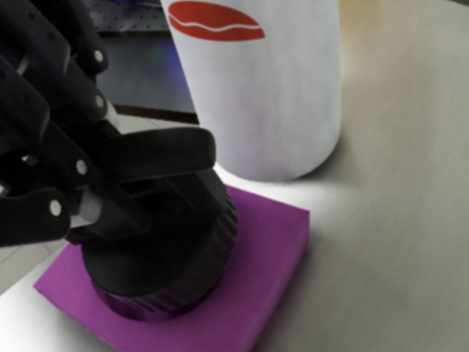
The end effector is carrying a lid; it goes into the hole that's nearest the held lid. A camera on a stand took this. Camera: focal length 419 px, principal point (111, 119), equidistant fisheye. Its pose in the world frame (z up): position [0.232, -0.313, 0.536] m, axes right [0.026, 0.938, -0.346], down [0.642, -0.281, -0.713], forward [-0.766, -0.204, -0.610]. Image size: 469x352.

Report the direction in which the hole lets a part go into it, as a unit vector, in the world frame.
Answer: [0.00, 0.00, -1.00]

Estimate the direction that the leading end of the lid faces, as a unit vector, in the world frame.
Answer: [0.00, 0.27, -0.96]

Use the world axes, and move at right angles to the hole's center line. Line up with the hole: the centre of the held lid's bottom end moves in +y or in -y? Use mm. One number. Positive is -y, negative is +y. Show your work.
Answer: Move right ≈ -7.5 mm, along [-0.30, 0.96, 0.00]
Move away from the camera ≈ 3.2 mm, along [-0.96, -0.30, 0.00]
y: -7.5 × 0.96 + 3.2 × -0.3 = -8.2 mm
Answer: 8.2

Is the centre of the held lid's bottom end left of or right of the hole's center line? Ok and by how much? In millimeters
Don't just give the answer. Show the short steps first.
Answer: Leading end at (169, 241), hole at (157, 253)
Gap along the axis ≈ 10.0 mm
Pushed straight in, it lands at (174, 251)
Its miss has a component of 15.8 px right
Scale that way ≈ 2.1 px/mm
Offset = 15.8 / 2.1 = 7.5 mm
Answer: Right, 7.5 mm

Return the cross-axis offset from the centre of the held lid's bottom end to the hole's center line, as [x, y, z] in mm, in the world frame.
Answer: [-0.9, -8.2, 0.0]

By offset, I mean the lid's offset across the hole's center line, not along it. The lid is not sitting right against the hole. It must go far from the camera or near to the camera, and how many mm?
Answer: Far from the camera, by 3.2 mm.

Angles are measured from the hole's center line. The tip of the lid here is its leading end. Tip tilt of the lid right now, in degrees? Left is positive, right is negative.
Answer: -15°

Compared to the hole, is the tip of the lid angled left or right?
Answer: Right.

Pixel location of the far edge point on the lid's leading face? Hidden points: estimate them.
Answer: (145, 194)

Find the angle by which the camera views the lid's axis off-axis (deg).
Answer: 41°

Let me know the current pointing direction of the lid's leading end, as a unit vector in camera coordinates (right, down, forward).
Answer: [0.59, 0.61, 0.53]

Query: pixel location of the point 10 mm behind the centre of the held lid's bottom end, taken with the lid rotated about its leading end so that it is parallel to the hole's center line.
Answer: (163, 229)

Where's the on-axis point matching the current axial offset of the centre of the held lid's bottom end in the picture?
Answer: (151, 243)
